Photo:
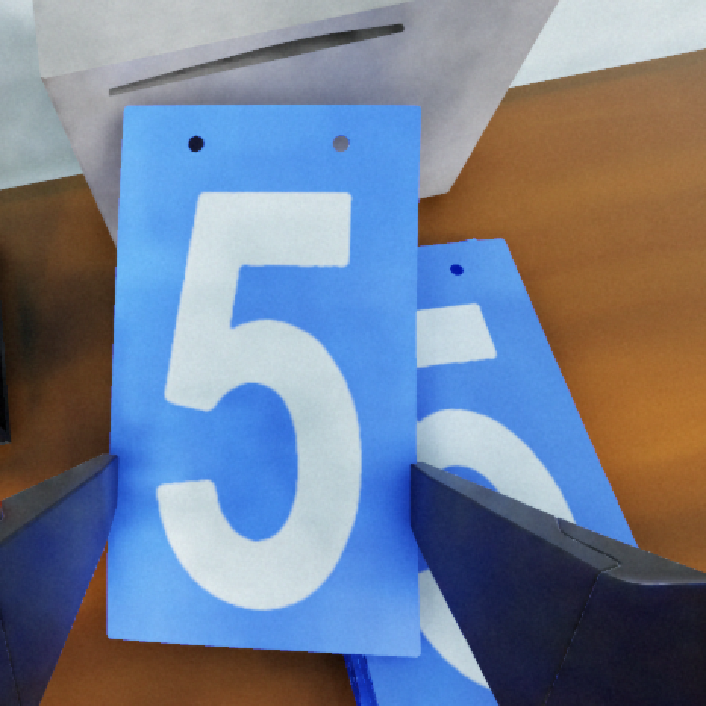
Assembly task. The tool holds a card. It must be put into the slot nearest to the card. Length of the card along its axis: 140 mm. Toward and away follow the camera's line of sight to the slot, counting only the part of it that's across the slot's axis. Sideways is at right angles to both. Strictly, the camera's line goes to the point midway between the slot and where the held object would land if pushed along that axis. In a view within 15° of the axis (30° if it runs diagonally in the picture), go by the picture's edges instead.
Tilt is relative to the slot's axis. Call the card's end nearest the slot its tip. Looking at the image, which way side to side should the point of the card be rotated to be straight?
Left

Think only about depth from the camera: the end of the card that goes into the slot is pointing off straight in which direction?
Toward the camera

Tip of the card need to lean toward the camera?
No

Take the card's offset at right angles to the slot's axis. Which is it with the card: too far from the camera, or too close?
Too far from the camera, 3.0 mm.

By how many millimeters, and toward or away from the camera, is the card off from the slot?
3.0 mm away from the camera.
